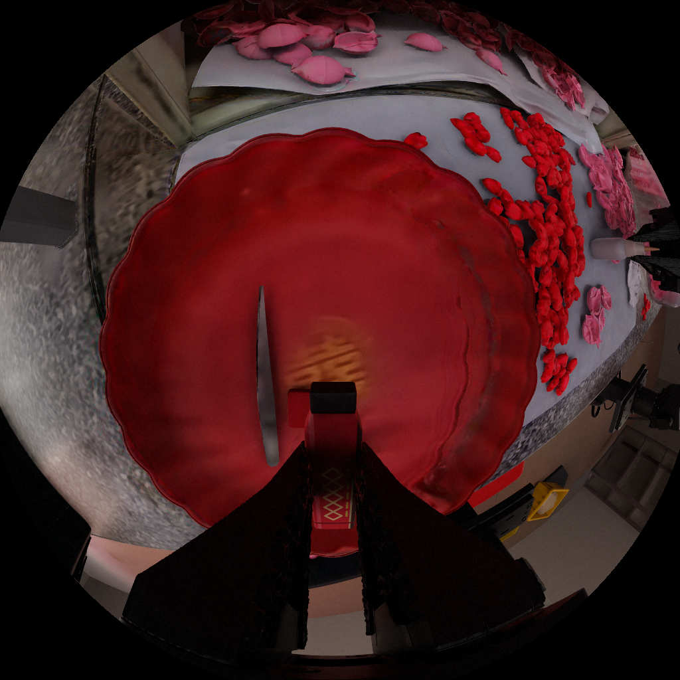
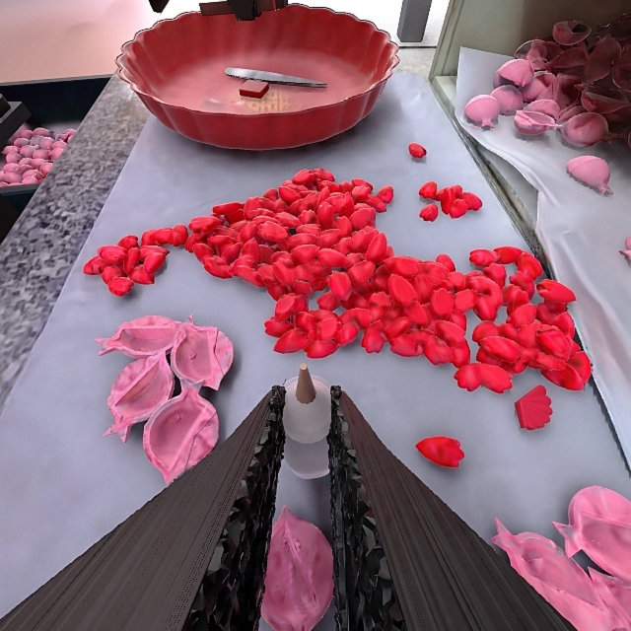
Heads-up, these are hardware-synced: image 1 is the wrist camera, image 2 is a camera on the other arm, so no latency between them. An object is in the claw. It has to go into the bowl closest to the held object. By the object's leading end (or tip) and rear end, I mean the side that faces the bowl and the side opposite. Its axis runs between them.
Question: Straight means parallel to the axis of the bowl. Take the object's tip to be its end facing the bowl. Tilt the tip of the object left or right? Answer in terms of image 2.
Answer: Left
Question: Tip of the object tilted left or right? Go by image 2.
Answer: Right
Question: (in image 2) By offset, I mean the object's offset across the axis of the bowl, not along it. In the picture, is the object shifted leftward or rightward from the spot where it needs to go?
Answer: It's shifted leftward.
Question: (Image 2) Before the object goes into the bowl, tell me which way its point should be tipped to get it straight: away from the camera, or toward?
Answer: Away
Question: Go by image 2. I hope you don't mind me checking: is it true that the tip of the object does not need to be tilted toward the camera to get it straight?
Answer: Yes
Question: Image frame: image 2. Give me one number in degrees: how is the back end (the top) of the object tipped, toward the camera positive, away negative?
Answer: -8°
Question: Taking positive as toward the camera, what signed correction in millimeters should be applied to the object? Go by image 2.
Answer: +8 mm
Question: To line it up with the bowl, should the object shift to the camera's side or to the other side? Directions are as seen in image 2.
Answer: the camera's side
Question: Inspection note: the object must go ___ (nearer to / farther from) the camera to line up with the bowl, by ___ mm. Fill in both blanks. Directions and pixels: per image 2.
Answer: Nearer to, 8 mm
